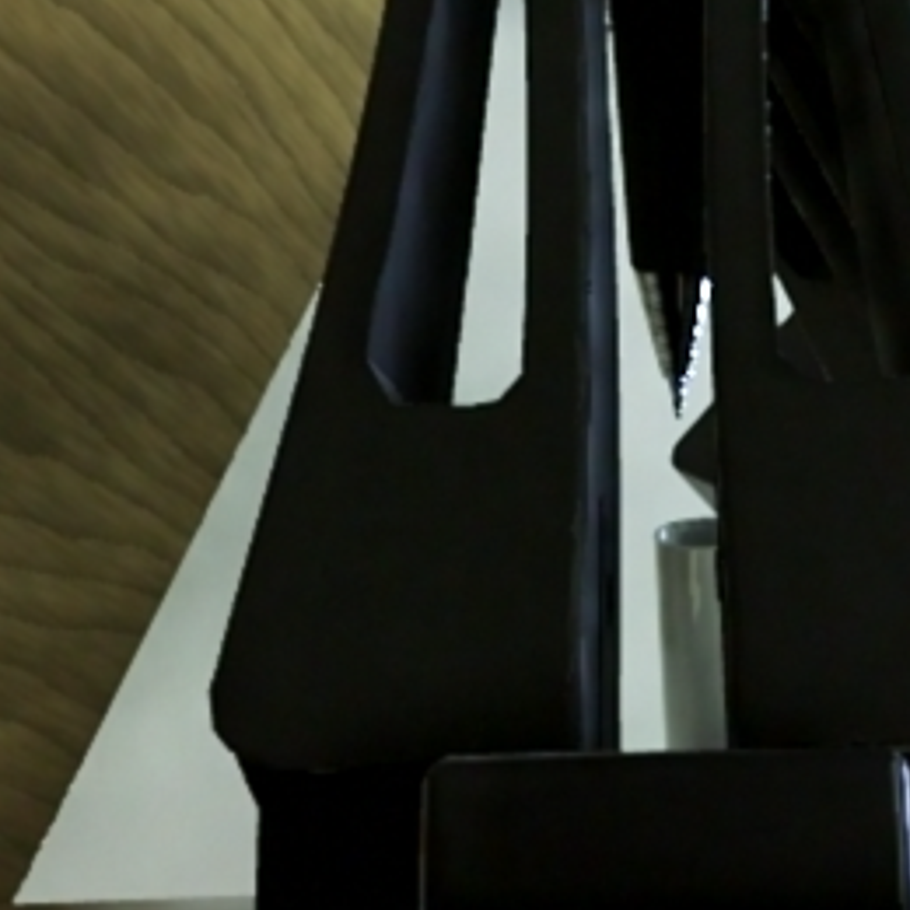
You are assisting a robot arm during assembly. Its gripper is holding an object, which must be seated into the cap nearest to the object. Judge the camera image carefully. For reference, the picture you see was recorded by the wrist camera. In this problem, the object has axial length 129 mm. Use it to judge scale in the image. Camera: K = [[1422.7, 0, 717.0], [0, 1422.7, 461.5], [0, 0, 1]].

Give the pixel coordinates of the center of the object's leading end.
[678, 419]
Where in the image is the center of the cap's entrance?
[705, 532]
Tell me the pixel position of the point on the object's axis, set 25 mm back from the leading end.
[664, 93]
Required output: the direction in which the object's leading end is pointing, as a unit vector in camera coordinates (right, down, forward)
[0.03, 0.91, 0.42]
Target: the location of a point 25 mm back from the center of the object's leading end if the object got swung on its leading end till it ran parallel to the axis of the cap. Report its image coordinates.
[663, 88]
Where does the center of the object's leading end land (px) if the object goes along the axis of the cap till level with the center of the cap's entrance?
[685, 566]
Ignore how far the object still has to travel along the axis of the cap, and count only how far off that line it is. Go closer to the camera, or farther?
Farther.
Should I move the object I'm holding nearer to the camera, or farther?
I should move it farther.
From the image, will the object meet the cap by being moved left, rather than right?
No
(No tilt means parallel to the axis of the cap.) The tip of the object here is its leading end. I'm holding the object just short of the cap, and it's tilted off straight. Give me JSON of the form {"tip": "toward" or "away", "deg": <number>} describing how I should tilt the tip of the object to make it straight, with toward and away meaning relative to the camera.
{"tip": "toward", "deg": 9}
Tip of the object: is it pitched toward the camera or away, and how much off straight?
Away, 9°
